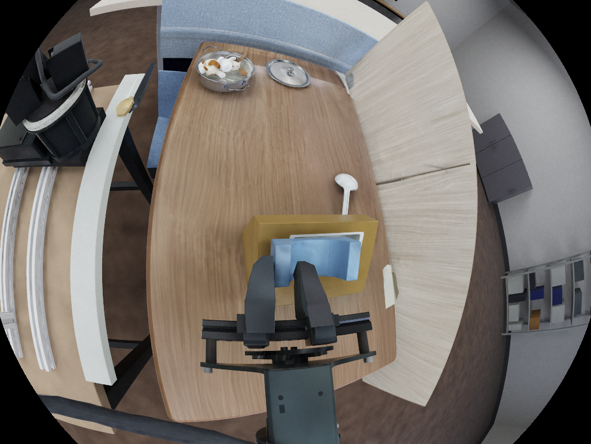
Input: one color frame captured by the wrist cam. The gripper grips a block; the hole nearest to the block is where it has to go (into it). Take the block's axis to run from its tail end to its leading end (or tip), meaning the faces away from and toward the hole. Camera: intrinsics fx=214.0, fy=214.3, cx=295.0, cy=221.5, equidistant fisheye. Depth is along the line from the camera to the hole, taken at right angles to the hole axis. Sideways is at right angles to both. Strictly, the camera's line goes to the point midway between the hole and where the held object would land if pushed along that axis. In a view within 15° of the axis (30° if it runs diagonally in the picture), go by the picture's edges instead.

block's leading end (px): (308, 255)
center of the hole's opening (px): (327, 253)
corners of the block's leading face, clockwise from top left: (269, 238), (344, 236), (343, 269), (270, 274)
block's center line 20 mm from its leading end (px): (315, 262)
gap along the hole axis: 12 mm
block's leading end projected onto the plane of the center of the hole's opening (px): (303, 249)

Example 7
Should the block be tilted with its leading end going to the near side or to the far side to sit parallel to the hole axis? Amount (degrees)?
13 deg to the near side

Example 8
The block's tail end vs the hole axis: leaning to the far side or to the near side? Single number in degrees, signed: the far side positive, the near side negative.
-13

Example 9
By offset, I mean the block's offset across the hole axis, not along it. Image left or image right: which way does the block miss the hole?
Image left

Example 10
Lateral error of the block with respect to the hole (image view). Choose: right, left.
Left

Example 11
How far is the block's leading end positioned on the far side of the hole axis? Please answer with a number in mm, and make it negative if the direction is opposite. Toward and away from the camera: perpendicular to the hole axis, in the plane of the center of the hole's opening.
-21

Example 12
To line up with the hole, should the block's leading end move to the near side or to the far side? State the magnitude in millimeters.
21 mm to the far side
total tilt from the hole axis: 14 deg
